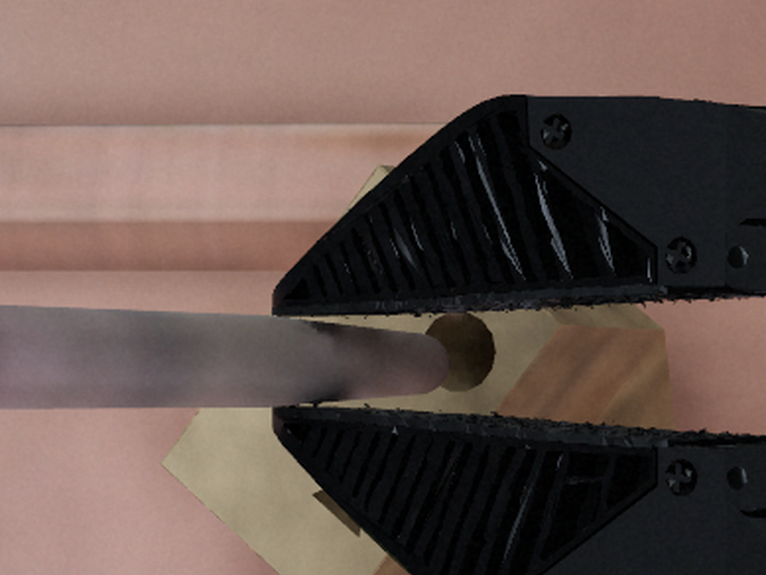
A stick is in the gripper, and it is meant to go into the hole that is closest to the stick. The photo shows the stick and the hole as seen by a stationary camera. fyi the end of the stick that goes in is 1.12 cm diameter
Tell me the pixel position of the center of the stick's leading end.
[431, 364]
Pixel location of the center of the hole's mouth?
[458, 351]
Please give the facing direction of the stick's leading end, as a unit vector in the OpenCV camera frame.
[0.43, 0.05, 0.90]
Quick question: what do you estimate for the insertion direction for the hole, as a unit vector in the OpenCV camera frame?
[0.44, 0.05, 0.90]
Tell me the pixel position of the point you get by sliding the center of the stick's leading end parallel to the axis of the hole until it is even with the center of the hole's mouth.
[468, 365]
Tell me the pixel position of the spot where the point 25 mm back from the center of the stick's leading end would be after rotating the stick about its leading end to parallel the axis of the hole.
[359, 362]
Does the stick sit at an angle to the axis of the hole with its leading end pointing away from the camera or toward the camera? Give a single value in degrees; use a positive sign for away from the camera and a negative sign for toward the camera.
0
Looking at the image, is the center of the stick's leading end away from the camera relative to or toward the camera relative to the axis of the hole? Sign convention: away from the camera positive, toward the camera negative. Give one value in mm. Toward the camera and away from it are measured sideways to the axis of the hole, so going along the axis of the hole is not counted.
-1.7
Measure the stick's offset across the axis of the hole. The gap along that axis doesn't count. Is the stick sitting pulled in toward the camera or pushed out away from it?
Pulled in toward the camera, 1.7 mm.
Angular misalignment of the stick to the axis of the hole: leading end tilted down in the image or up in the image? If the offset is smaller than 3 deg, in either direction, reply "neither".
neither
